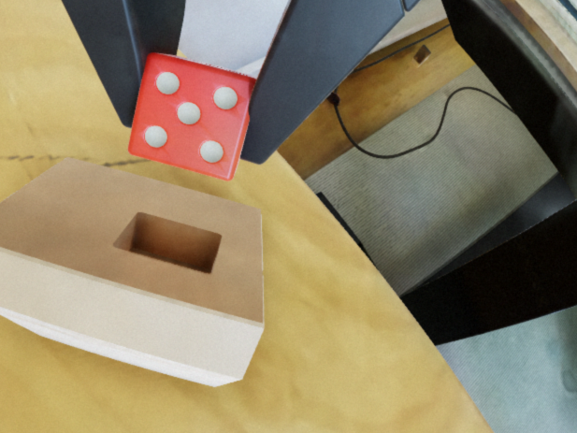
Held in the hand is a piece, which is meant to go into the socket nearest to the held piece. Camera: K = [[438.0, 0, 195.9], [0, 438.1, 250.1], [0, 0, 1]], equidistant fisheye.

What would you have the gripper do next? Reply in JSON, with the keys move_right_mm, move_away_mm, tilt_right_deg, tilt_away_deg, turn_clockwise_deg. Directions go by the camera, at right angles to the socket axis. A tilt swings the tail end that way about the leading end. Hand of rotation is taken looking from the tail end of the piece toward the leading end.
{"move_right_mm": 0.8, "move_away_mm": 10.5, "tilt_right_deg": 0, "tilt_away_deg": -2, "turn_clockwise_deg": -1}
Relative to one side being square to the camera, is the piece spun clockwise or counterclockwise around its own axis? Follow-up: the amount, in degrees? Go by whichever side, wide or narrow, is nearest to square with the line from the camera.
5 degrees clockwise
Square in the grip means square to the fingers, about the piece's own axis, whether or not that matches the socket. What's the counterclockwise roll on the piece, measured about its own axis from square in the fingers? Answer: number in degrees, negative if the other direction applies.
4
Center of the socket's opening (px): (171,239)
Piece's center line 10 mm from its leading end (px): (203,95)
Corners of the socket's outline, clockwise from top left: (136,210), (222,234), (215,275), (111,246)
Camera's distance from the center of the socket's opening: 8.4 cm
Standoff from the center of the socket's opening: 19.5 mm
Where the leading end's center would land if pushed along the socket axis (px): (161,265)
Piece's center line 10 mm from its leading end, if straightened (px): (203,95)
